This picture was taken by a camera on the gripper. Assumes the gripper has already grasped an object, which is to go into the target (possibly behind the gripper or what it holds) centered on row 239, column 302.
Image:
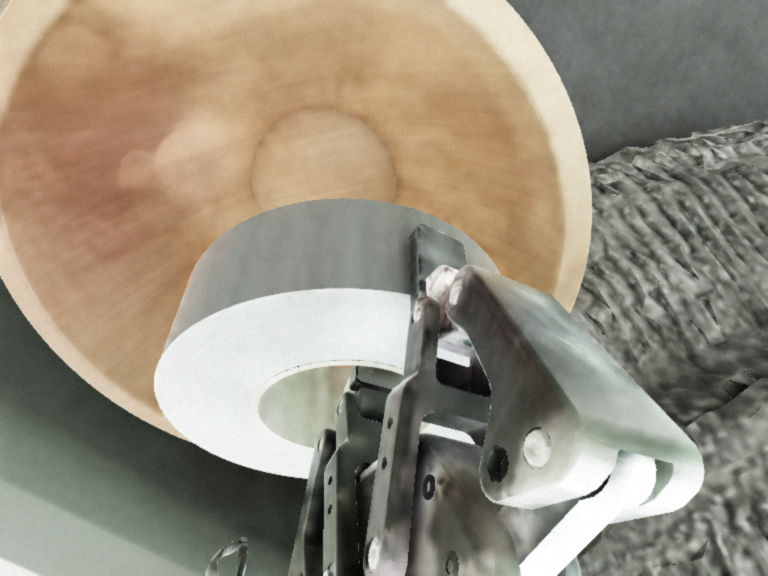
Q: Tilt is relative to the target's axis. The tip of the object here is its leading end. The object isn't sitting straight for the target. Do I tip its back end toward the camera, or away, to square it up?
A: Toward
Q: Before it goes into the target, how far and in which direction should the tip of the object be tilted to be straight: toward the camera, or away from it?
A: 14.2° away from the camera
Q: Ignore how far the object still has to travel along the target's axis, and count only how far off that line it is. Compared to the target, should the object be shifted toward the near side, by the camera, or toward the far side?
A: Toward the near side, 6.9 mm.
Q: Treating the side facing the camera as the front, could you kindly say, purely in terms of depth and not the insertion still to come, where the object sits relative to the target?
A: Behind it
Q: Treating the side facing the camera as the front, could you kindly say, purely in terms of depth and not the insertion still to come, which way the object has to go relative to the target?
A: Toward the front
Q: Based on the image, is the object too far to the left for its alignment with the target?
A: No
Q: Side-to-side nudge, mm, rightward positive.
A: -37.7 mm
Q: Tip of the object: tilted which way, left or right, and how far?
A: 7.3° to the left
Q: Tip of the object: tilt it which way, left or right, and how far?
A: 7.3° to the right
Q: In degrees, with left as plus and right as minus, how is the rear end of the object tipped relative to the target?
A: -7.3°
